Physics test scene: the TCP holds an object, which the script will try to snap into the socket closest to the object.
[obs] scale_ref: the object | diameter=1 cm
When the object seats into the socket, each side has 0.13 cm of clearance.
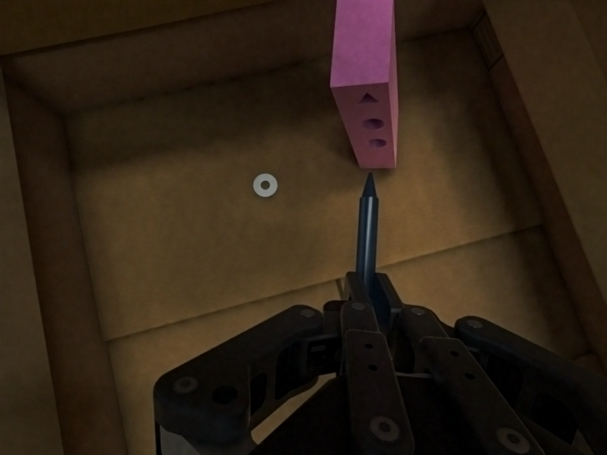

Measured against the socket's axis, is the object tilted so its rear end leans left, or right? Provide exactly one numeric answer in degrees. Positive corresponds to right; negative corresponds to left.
0
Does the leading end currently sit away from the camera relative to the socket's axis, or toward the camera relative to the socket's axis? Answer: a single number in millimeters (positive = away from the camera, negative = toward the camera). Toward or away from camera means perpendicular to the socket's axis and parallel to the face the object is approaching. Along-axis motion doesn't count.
-4
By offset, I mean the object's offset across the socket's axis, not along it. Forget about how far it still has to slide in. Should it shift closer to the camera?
No
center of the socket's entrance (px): (372, 124)
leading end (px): (370, 172)
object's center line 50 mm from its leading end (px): (365, 266)
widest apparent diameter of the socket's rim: 23 px
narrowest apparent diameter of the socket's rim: 11 px
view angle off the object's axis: 70°
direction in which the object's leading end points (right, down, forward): [0.08, -0.98, 0.17]
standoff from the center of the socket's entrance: 30 mm
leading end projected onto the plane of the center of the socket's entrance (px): (373, 120)
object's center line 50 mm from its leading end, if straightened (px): (365, 266)
